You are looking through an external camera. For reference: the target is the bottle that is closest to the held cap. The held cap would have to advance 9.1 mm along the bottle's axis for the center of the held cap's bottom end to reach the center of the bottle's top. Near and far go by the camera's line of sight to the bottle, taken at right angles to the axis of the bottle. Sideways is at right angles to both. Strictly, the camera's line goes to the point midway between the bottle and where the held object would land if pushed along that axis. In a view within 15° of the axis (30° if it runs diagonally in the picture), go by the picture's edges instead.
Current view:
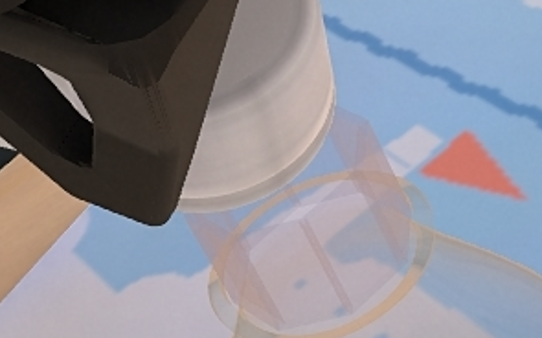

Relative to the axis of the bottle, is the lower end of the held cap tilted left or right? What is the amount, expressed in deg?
8° left
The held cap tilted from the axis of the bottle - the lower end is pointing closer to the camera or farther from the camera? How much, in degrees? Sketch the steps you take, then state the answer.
If it were straight, the held cap would be seen about 56° from end-on
It's seen about 38° from end-on
Its upper end leans 56 - 38 = 18° closer to the camera, so its lower end points farther from the camera
Answer: 18° farther
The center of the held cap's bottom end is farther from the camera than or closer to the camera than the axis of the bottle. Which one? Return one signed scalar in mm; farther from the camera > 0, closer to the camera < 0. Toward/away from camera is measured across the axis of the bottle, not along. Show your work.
Lower end at [215, 118], bottle at [276, 168]
Gap along the axis ≈ 9.1 mm
Pushed straight on, it lands at [242, 168]
Its miss has a component of 16.0 px farther from the camera
Scale that way ≈ 4.41 px/mm
Offset = 16.0 / 4.41 = 3.6 mm
Answer: 3.6
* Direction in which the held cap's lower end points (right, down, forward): [0.09, 0.62, 0.78]
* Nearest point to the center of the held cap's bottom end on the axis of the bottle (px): [249, 117]
